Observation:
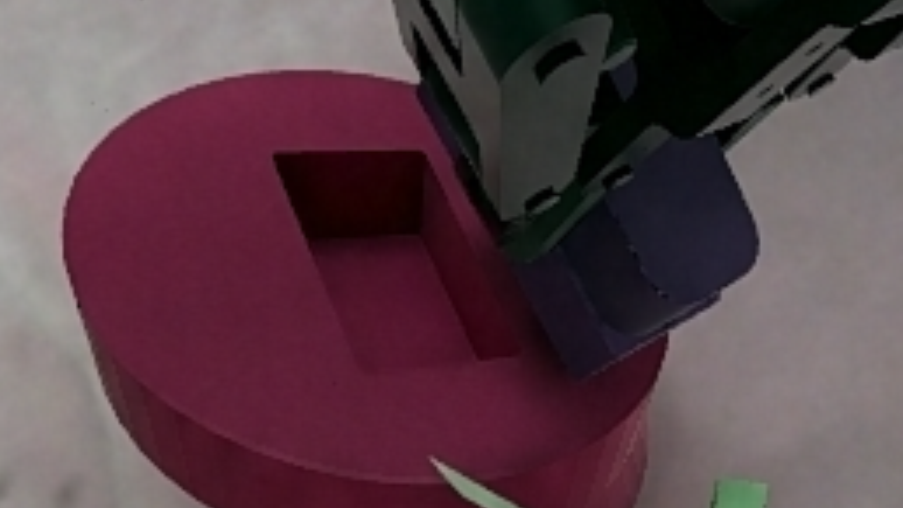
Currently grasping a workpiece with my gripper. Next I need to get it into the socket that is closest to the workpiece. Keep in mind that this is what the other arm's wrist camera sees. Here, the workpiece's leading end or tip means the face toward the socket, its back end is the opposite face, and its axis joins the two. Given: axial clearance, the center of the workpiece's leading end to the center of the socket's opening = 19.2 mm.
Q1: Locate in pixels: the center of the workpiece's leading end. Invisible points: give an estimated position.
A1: x=556, y=215
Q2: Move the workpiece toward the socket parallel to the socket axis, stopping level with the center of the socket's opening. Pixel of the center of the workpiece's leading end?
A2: x=542, y=288
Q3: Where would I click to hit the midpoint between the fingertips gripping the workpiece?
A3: x=588, y=161
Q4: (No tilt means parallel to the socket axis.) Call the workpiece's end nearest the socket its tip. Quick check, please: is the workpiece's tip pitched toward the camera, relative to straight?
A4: No
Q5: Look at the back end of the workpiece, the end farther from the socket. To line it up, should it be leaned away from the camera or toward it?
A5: Away
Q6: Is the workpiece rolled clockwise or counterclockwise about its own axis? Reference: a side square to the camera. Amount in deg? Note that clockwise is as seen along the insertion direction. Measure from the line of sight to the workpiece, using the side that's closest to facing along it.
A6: clockwise, 16°
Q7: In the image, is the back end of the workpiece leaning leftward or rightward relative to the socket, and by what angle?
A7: Rightward, 15°
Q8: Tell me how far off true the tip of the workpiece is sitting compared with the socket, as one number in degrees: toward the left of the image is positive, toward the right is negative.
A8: 15°
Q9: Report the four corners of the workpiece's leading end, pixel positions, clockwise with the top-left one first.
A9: x=411, y=88, x=537, y=42, x=681, y=324, x=575, y=384
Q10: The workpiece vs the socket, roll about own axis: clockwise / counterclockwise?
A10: counterclockwise
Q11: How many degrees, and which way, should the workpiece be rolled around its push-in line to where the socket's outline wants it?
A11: 20° clockwise.
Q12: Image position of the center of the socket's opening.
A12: x=395, y=252
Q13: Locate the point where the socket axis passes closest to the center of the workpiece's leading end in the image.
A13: x=397, y=173
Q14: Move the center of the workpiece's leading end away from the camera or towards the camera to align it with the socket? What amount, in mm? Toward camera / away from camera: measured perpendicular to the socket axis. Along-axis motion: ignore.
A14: away, 1.2 mm
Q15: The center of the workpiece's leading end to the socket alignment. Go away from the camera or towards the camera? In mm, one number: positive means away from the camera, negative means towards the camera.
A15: +1.2
